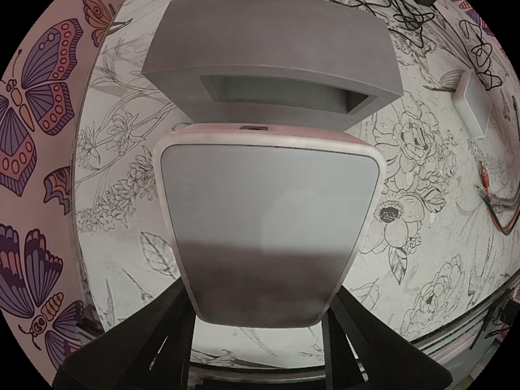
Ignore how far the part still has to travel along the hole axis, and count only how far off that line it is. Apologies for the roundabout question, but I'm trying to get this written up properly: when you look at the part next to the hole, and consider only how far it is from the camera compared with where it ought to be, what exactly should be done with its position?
Move it farther from the camera

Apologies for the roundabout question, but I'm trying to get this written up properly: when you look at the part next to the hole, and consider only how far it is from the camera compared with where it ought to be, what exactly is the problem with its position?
It's too close to the camera

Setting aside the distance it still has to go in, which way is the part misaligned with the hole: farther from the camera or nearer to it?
Nearer

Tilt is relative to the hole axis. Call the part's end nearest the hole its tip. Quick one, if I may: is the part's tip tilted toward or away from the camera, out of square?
Toward

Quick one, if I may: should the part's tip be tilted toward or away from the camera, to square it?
Away

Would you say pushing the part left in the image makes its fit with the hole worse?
Yes

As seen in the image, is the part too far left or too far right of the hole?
Too far left

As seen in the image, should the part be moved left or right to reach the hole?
Right
